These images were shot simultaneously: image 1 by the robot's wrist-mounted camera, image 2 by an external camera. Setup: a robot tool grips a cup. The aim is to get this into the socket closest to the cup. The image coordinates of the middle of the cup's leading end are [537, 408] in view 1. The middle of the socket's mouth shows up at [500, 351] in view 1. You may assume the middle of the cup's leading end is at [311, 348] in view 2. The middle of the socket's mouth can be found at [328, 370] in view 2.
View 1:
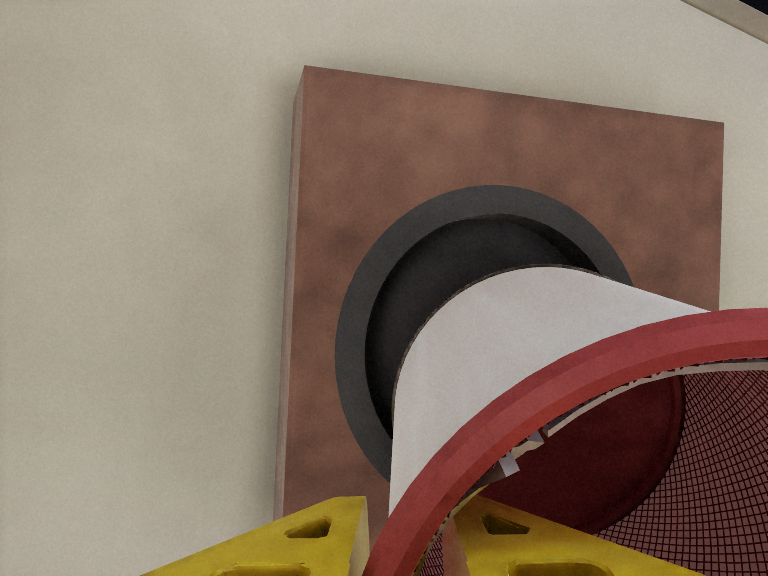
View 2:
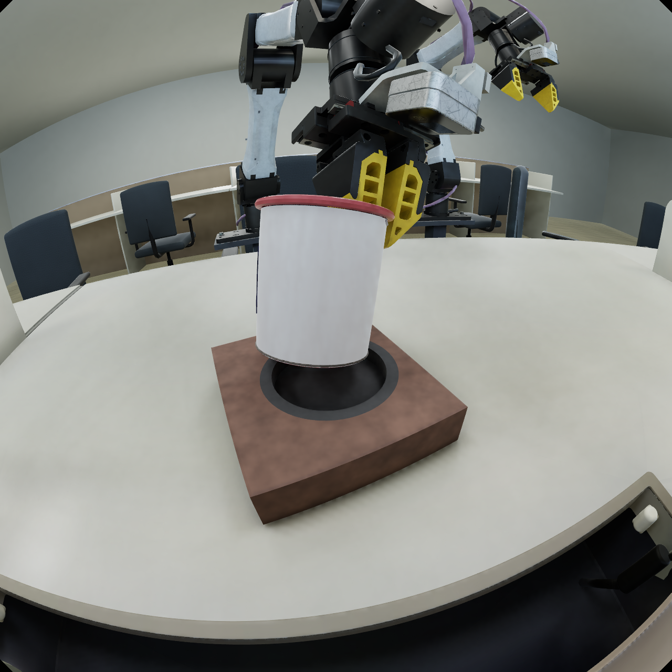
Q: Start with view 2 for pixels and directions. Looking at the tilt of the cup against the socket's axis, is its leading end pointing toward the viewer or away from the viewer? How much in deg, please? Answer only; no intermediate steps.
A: Toward, 14.9 degrees
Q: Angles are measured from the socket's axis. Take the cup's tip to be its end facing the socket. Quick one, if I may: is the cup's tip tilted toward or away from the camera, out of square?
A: Toward
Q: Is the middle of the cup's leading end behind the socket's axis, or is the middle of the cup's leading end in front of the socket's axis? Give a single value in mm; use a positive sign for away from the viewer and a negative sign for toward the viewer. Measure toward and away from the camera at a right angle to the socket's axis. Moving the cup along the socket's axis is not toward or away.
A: 11.3
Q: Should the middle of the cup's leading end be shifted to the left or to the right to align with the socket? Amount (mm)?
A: Right, 10.6 mm
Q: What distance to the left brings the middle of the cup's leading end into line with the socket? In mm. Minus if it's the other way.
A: -10.6
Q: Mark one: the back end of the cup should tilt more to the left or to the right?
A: left
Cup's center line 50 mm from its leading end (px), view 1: [600, 499]
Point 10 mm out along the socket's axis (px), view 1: [515, 355]
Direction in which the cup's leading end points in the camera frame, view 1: [0.01, -0.16, 0.99]
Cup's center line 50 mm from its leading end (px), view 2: [318, 277]
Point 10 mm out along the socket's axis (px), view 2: [328, 358]
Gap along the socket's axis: 12.2 mm
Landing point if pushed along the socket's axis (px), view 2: [313, 362]
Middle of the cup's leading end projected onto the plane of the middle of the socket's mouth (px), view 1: [517, 401]
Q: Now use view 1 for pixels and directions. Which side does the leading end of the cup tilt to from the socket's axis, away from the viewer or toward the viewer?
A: Away
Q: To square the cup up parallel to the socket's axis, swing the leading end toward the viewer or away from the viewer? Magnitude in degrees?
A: Toward, 11.2 degrees
